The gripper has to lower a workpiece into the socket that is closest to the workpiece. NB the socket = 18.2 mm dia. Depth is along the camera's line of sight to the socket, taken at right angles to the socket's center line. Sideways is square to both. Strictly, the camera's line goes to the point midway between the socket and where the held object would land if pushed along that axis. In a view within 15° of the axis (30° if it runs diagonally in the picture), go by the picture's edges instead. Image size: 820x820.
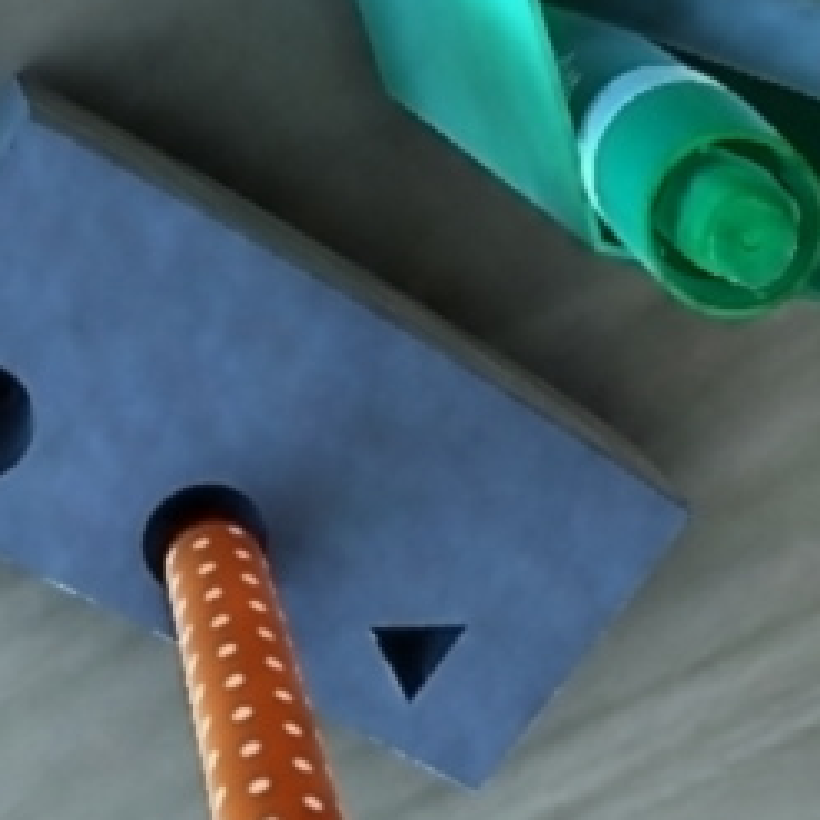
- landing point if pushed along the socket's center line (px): (212, 558)
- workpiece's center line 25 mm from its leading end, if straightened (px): (244, 644)
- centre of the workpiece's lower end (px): (213, 561)
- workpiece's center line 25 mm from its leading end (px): (234, 644)
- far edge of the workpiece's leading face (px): (228, 600)
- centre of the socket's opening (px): (205, 541)
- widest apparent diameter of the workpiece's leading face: 96 px
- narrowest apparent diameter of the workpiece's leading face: 85 px
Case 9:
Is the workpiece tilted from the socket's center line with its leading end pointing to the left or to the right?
right
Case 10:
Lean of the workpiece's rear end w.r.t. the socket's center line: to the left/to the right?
left
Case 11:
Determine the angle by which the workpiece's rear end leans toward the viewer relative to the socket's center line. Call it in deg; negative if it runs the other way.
1
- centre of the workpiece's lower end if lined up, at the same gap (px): (206, 544)
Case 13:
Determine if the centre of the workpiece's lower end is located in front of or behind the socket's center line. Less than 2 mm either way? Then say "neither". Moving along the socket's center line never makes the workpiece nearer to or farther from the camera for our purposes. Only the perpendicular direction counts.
behind
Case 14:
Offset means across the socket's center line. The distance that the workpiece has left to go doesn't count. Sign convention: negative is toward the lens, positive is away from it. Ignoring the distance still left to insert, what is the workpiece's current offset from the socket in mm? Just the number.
2.9
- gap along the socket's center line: 1.0 mm
